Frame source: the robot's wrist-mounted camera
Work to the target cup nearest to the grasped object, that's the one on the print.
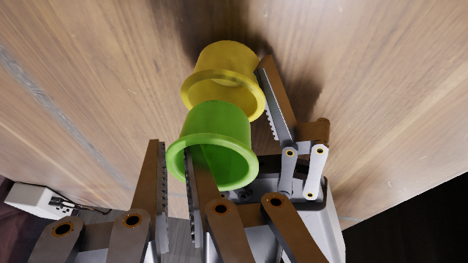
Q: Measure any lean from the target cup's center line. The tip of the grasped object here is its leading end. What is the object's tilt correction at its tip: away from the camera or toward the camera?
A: The tip needs 11° toward the camera.
